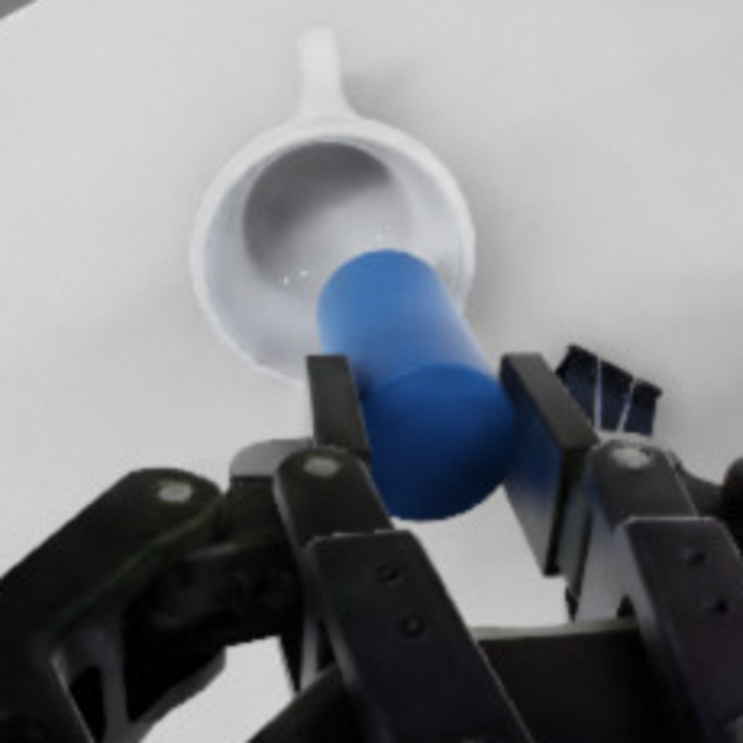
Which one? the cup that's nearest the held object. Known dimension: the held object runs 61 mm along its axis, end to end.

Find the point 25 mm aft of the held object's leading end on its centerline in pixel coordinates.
[400, 359]
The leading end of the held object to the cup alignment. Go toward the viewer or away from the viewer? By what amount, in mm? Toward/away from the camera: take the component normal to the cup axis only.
11.7 mm toward
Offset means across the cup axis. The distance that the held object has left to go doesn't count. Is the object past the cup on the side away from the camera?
Yes
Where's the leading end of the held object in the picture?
[383, 313]
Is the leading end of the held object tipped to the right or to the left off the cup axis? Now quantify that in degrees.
0°
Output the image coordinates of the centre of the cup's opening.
[336, 266]
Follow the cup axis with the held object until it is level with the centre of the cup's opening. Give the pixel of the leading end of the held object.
[380, 305]
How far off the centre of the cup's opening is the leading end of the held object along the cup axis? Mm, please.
5.3 mm
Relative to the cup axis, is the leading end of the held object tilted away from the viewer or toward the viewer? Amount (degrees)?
1° toward
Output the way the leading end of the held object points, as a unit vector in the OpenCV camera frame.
[-0.01, -0.34, 0.94]
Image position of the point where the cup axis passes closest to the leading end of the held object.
[338, 273]
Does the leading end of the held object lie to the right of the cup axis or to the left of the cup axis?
right
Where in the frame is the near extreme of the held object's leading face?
[364, 252]
